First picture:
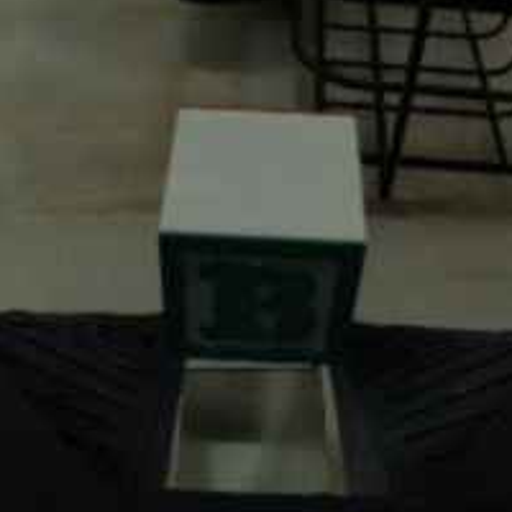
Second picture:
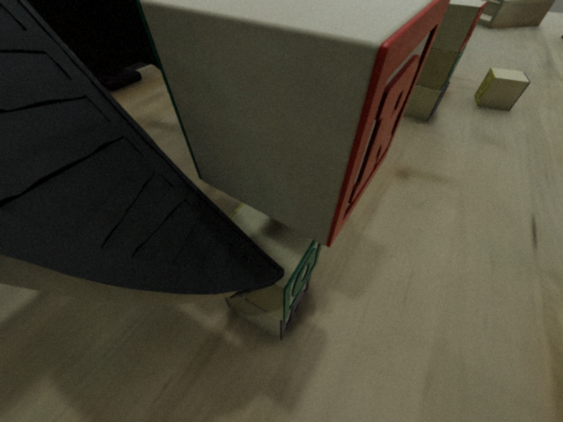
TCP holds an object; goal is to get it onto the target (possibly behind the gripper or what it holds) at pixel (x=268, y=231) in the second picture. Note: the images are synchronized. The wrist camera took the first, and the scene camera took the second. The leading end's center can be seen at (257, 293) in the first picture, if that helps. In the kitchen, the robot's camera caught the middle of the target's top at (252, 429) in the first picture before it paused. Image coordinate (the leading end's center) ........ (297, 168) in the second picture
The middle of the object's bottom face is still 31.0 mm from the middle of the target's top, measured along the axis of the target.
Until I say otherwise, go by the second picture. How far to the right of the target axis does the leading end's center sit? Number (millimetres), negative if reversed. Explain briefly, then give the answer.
Leading end at (297, 168), target at (268, 231)
Gap along the axis ≈ 31.0 mm
Pushed straight on, it lands at (292, 245)
Its miss has a component of 23.9 px right
Scale that way ≈ 3.09 px/mm
Offset = 23.9 / 3.09 = 7.7 mm
Answer: 7.7
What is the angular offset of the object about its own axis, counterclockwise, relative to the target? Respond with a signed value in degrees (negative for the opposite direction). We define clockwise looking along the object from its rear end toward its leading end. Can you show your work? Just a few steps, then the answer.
Across its leading end, its midline runs from (243, 145) to (362, 195)
Matched to the target, that would run from (241, 147) to (363, 193)
So it's rolled about 3° clockwise
Answer: -3
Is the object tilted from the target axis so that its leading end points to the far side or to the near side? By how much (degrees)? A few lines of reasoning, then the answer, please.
If it were straight, the object would be seen about 51° from end-on
It's seen about 49° from end-on
Its rear end leans 51 - 49 = 2° to the near side, so its leading end points to the far side
Answer: far side, 2°
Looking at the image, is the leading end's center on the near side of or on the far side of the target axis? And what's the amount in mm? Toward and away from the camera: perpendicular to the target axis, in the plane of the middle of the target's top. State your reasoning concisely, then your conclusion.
The second picture: leading end at (297, 168), target at (268, 231)
The first picture: leading end at (257, 293), target at (252, 429)
Let g be the gap along the axis, d the offset away from the second picture's camera, and s the offset to the right in the second picture
s ≈ 7.7 mm
In the second picture it looks 13.3 mm out along the axis: 0.59 g + 0.81 d - 0.07 s = 13.3
In the first picture it looks 23.8 mm out along the axis: 0.51 g - 0.47 d + 0.72 s = 23.8
Solving: g = 30.8 mm, d = -5.4 mm
Answer: near side, 5.4 mm
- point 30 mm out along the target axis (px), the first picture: (254, 339)
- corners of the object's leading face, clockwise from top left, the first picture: (183, 228), (337, 236), (343, 366), (166, 357)
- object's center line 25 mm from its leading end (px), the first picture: (264, 188)
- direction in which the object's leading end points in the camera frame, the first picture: [-0.02, 0.71, 0.71]
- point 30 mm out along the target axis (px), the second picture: (263, 156)
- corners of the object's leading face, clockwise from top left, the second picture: (199, 180), (277, 118), (386, 156), (328, 249)
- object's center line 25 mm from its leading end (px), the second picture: (305, 29)
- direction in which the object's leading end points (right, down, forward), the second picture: [0.00, 0.63, 0.77]
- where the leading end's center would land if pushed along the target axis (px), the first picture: (255, 389)
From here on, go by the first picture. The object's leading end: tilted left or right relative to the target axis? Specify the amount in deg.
left, 1°
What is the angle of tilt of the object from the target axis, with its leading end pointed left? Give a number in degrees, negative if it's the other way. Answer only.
1
